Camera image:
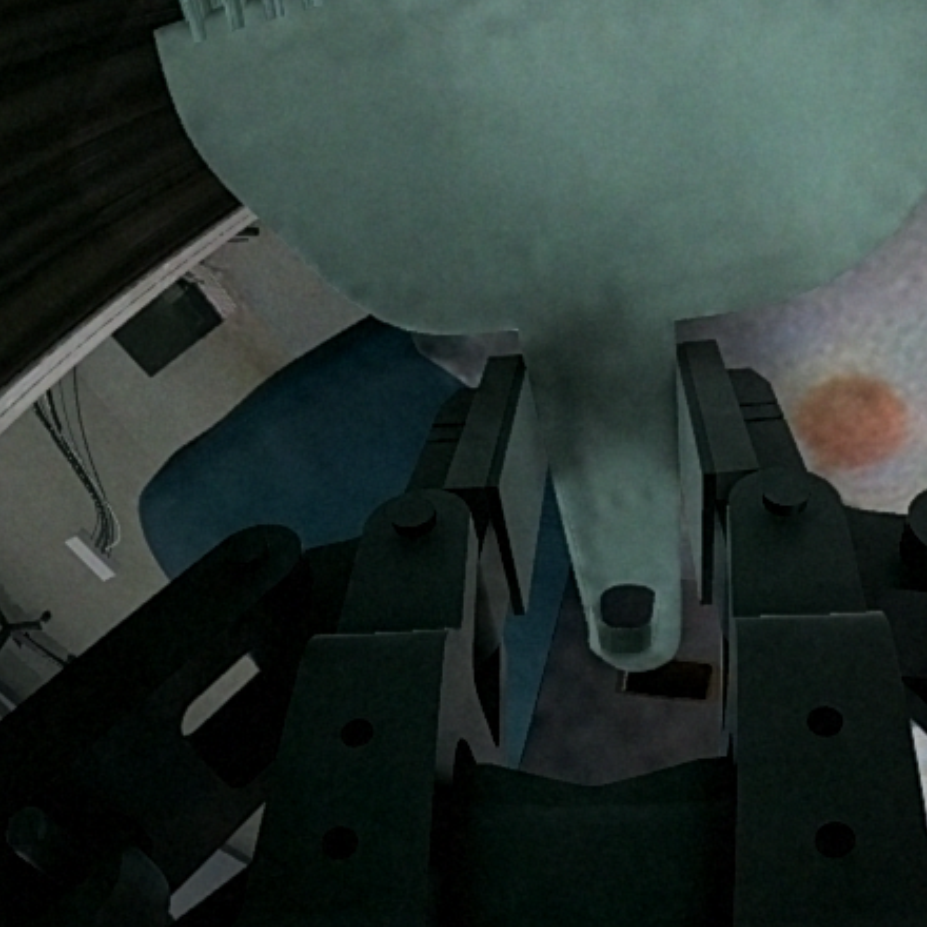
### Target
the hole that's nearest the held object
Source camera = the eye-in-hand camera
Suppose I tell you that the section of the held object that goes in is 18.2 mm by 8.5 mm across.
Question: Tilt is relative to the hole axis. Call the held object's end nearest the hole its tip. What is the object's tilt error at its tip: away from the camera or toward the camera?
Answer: The tip is off by 4° toward the camera.
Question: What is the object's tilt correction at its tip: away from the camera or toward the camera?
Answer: The tip needs 4° away from the camera.
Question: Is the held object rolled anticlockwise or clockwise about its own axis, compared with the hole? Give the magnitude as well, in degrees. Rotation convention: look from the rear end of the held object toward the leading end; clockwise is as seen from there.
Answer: anticlockwise, 7°
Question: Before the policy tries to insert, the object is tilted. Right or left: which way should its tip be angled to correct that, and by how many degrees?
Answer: Left, 8 degrees
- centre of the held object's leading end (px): [639, 659]
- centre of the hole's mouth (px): [669, 677]
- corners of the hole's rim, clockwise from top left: [628, 654], [713, 664], [711, 700], [622, 691]
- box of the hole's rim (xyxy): [622, 654, 713, 700]
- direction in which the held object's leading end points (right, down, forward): [0.13, 0.88, 0.46]
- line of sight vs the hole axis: 31°
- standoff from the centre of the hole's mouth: 8.2 mm
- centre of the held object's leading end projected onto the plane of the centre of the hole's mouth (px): [637, 678]
